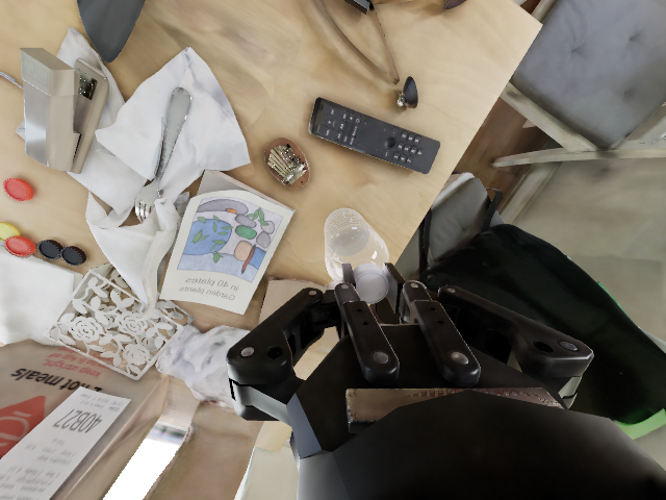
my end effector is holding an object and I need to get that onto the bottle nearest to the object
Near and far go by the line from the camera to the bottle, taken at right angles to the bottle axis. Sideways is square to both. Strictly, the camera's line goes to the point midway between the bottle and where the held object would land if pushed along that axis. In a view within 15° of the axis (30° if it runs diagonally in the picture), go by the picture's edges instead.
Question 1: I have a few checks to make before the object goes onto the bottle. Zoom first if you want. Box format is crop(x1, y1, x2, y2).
crop(300, 220, 410, 330)
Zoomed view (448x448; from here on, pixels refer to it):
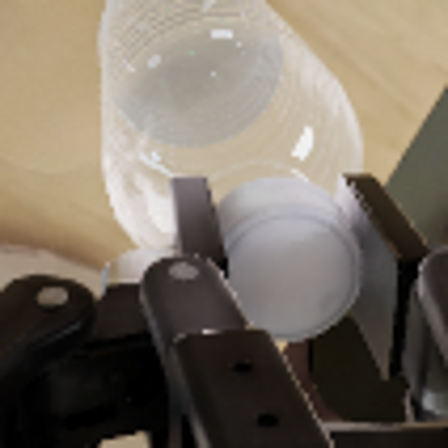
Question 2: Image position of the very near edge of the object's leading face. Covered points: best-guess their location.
[248, 181]
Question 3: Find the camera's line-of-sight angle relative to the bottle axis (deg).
27°
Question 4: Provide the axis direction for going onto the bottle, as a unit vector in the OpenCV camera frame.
[-0.04, -0.31, 0.95]
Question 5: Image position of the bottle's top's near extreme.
[232, 165]
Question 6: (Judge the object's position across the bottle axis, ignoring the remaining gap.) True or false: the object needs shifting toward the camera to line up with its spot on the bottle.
False
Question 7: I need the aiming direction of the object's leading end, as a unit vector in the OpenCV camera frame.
[-0.02, -0.31, 0.95]
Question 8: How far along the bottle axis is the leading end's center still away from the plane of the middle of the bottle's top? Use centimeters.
1.42 cm
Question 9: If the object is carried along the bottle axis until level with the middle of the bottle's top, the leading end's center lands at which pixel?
[261, 215]
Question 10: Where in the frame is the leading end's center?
[274, 246]
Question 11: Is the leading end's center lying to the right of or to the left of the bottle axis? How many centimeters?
right, 0.16 cm
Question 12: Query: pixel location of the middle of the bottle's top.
[256, 224]
